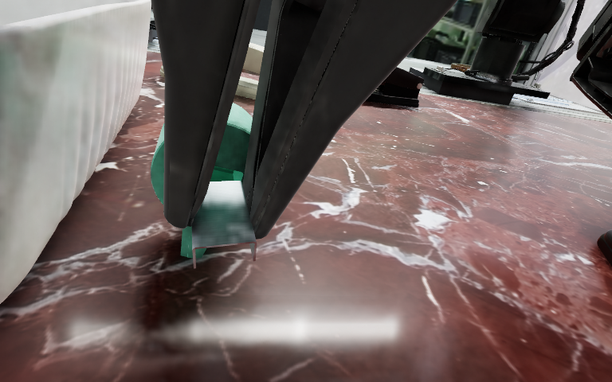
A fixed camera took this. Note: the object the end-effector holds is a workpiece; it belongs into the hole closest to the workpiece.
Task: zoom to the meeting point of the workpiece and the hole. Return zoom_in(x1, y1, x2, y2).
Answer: zoom_in(120, 140, 290, 310)
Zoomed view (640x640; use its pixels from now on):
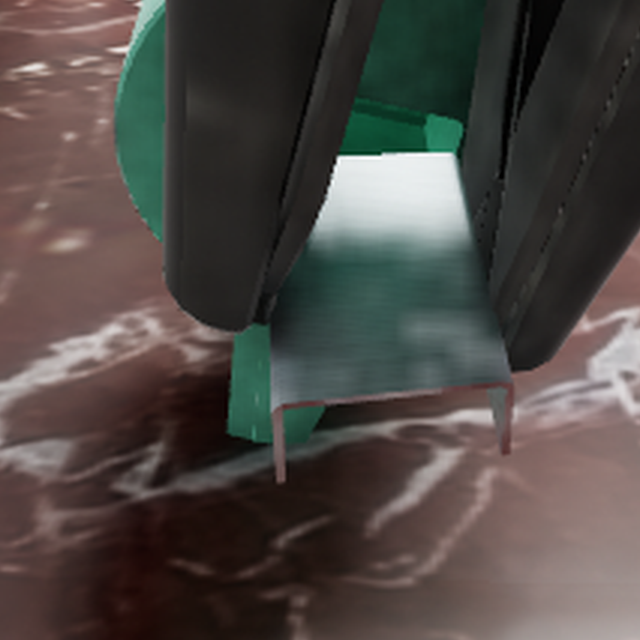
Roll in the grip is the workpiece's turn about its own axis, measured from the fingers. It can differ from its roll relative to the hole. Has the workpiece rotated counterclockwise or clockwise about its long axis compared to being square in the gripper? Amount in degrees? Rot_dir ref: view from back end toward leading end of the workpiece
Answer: Counterclockwise, 13°
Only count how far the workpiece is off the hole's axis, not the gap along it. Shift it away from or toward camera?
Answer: Away
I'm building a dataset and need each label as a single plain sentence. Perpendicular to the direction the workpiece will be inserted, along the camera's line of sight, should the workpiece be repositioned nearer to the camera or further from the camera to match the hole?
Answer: It should be repositioned further from the camera.
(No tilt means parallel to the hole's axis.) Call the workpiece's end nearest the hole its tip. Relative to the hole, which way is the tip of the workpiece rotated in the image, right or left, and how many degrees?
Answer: Left, 2 degrees
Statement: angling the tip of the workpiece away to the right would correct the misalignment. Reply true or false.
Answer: true
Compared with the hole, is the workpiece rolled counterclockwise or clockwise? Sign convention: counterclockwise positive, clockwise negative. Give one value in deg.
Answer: 15
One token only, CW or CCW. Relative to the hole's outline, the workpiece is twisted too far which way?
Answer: CCW
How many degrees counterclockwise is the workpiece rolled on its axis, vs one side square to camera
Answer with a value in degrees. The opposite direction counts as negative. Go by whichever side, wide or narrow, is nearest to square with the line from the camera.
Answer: -6
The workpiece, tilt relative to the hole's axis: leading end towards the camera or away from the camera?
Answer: Towards
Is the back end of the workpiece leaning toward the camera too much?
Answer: No
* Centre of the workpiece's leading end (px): (364, 191)
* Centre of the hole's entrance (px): (357, 145)
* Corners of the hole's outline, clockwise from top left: (269, 77), (466, 122), (437, 207), (245, 169)
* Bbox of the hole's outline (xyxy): [245, 77, 466, 207]
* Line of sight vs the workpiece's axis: 36°
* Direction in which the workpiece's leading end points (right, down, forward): [-0.29, -0.58, 0.76]
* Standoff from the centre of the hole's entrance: 9.8 mm
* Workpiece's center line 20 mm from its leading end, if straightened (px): (375, 371)
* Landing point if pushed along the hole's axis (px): (359, 126)
